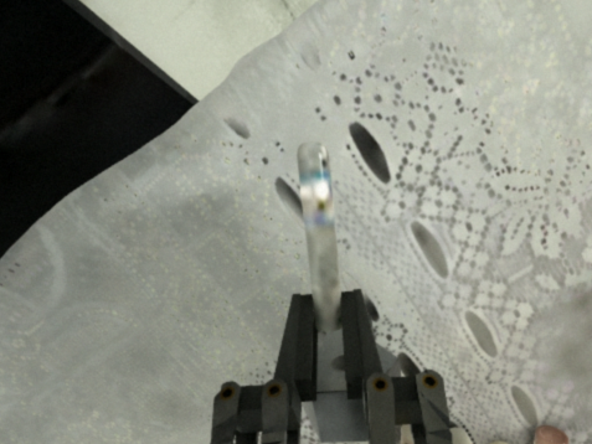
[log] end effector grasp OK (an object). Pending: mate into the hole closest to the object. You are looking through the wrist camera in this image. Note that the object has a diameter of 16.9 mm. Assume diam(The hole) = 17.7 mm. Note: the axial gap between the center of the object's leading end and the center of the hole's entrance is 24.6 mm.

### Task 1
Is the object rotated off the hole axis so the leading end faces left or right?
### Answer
left
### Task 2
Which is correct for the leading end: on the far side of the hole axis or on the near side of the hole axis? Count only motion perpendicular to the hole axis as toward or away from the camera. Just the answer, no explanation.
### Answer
far side
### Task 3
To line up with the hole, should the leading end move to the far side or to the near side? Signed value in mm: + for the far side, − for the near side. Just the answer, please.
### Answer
-2.4
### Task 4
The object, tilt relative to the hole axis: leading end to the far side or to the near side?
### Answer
far side
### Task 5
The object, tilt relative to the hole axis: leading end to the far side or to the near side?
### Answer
far side
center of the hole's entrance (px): (345, 362)
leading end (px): (329, 325)
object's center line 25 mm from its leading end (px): (325, 285)
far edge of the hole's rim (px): (343, 354)
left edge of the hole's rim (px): (330, 364)
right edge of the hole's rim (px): (359, 359)
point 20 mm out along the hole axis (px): (339, 332)
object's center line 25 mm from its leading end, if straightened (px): (322, 285)
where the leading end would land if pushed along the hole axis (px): (336, 361)
